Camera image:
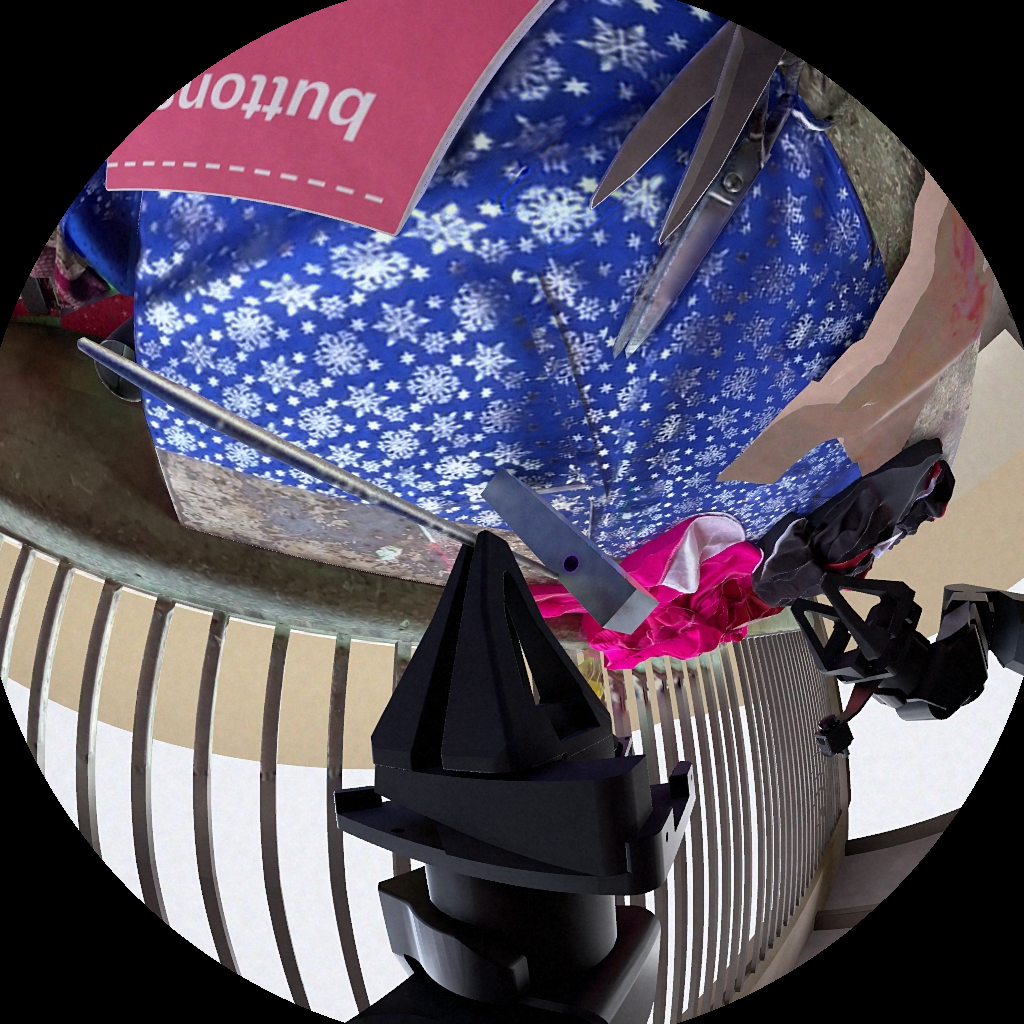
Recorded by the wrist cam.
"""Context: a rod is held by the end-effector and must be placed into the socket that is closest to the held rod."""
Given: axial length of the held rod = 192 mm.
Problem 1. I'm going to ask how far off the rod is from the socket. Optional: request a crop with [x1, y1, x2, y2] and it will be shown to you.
[510, 530, 610, 630]
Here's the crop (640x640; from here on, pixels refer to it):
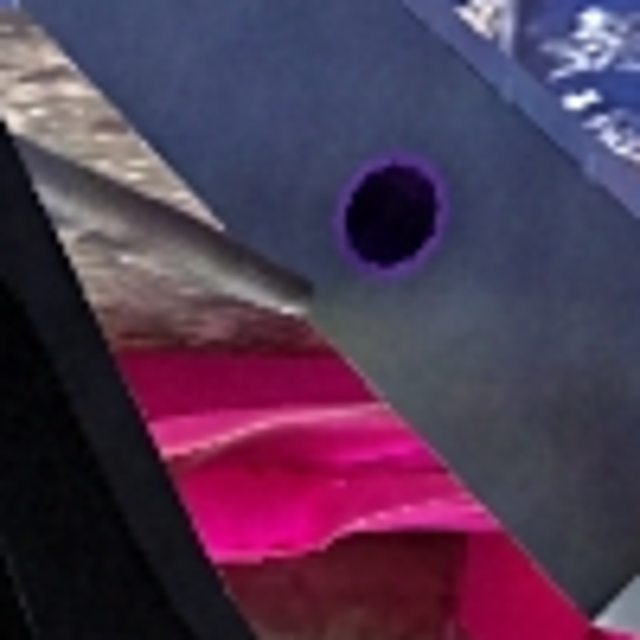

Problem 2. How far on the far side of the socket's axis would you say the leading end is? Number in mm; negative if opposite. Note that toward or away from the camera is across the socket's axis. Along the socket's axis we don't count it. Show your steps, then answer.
Leading end at [304, 298], socket at [391, 214]
Gap along the axis ≈ 0.2 mm
Pushed straight in, it lands at [306, 299]
Its miss has a component of 38.5 px to the far side
Scale that way ≈ 10.92 px/mm
Offset = 38.5 / 10.92 = 3.5 mm
Answer: 3.5

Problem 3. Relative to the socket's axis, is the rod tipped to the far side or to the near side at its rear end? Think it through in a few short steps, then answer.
Leading end at [304, 298]
30 mm back along its center line: [108, 214]
If it were straight, that would be at [73, 194]
The difference has a component of 38.4 px to the near side
At about 11.64 px/mm, that's 38.4 / 11.64 = 3.3 mm
Its rear end leans asin(3.3 / 30) = 6° that way, so its leading end points to the far side
Answer: near side

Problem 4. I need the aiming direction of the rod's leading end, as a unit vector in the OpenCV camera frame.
[0.53, 0.33, 0.78]

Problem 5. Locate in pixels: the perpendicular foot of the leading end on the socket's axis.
[389, 214]

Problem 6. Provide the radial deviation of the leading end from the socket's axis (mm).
9.3
